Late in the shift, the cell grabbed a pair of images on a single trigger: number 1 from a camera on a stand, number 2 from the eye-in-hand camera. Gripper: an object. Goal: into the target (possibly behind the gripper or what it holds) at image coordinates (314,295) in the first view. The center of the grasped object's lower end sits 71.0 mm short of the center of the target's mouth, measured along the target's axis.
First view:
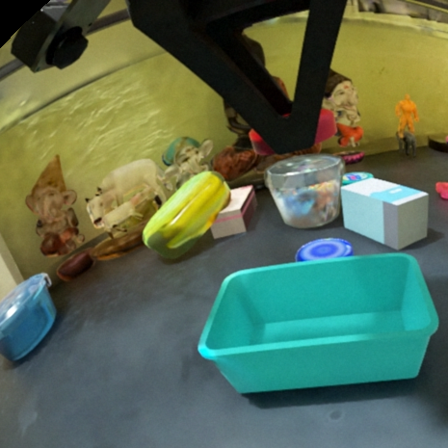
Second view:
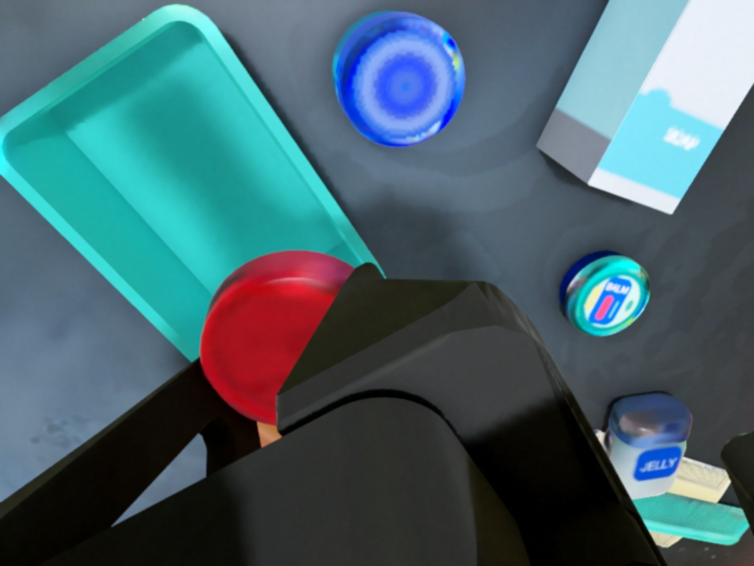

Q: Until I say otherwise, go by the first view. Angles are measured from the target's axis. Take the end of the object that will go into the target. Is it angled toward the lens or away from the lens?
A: Away from the lens
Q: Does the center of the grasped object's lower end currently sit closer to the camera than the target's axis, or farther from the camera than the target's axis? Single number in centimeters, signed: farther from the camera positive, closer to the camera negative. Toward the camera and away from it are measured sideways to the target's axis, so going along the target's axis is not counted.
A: 1.85
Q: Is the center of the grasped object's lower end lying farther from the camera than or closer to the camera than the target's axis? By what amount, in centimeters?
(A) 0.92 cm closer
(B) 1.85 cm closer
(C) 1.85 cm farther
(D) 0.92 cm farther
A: C
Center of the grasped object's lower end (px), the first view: (295, 140)
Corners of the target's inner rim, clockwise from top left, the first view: (231, 276), (408, 255), (433, 328), (201, 352)
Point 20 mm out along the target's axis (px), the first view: (307, 260)
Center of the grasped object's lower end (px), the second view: (297, 328)
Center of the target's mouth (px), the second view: (211, 226)
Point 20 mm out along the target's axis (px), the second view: (212, 258)
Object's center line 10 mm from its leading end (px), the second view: (297, 358)
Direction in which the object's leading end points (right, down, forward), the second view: [-0.10, -0.49, 0.87]
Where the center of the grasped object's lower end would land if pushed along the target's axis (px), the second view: (266, 194)
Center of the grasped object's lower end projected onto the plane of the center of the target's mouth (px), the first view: (317, 274)
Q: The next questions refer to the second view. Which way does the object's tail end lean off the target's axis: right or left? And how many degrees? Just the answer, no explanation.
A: Left, 7 degrees
